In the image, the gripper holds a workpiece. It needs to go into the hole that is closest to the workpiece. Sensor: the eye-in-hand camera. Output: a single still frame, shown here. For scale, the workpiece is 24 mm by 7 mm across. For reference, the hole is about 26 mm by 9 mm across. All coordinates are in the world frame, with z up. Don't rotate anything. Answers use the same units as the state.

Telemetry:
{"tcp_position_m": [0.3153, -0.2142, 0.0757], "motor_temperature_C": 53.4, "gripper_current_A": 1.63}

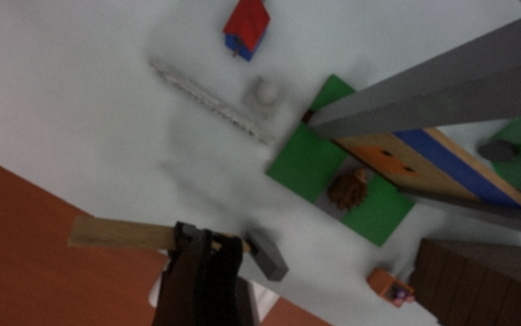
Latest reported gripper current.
1.63 A
